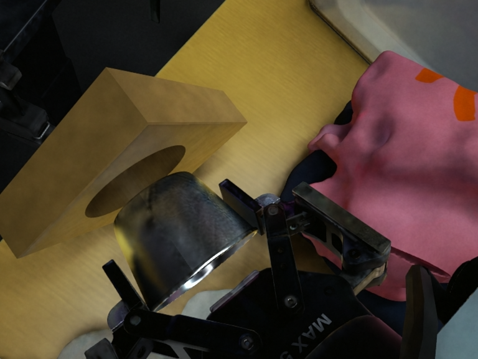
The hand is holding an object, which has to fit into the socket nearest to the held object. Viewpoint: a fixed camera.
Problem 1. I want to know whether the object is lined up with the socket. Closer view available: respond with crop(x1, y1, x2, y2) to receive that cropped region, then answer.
crop(30, 90, 250, 310)
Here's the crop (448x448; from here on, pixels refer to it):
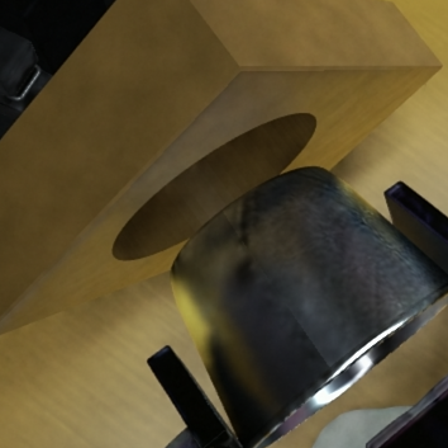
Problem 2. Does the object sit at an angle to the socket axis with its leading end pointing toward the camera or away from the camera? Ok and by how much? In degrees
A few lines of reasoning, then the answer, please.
If it were straight, the object would be seen about 79° from end-on
It's seen about 73° from end-on
Its rear end leans 79 - 73 = 6° toward the camera, so its leading end points away from the camera
Answer: Away, 6°
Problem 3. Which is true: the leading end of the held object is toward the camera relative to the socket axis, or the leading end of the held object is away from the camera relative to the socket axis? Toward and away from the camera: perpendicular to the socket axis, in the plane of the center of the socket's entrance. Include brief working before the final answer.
Leading end at (249, 223), socket at (220, 188)
Gap along the axis ≈ 10.1 mm
Pushed straight in, it lands at (230, 197)
Its miss has a component of 13.3 px away from the camera
Scale that way ≈ 0.82 px/mm
Offset = 13.3 / 0.82 = 16.2 mm
Answer: Away
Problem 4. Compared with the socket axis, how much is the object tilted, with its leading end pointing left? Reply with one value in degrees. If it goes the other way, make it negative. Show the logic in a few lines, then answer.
Leading end at (249, 223)
50 mm back along its center line: (346, 354)
If it were straight, that would be at (347, 354)
The difference has a component of 0.0 px left
At about 3.44 px/mm, that's 0.0 / 3.44 = 0.0 mm
Its rear end leans asin(0.0 / 50) = 0° that way
Answer: 0
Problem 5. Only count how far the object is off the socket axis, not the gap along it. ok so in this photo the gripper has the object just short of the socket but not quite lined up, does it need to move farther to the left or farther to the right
farther to the left
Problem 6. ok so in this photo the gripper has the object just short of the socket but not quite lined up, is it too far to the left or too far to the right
too far to the right
